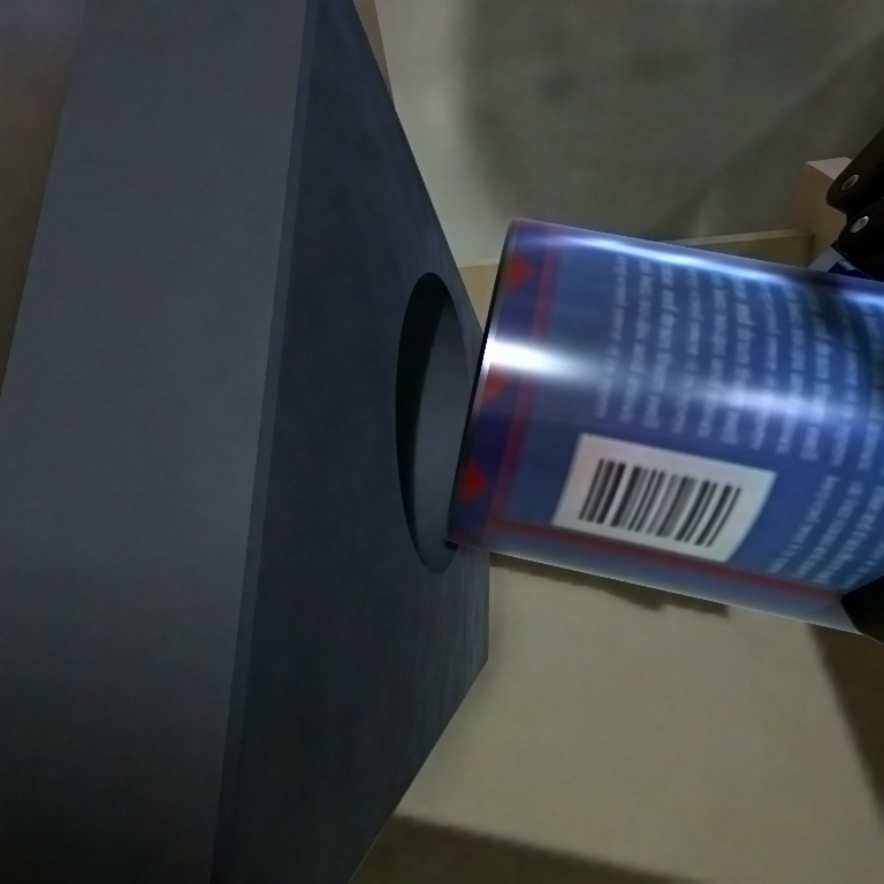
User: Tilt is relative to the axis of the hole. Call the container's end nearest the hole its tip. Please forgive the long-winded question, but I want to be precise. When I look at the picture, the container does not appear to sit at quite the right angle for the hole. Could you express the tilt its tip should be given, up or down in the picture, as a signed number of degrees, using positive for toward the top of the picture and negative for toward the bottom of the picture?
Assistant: -13°

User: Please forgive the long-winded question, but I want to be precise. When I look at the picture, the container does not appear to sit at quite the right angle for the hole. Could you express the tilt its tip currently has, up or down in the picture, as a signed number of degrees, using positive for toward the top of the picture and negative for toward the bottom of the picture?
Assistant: +13°

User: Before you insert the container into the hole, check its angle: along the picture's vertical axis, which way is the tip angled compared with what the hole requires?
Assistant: Up

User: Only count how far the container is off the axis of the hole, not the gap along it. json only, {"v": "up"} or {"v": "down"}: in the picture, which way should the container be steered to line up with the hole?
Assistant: {"v": "down"}

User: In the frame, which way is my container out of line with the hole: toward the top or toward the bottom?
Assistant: top

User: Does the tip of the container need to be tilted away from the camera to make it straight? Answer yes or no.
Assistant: yes

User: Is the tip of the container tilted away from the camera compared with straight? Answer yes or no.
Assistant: no

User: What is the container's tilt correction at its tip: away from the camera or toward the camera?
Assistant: The tip needs 9° away from the camera.

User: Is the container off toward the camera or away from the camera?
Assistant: toward the camera
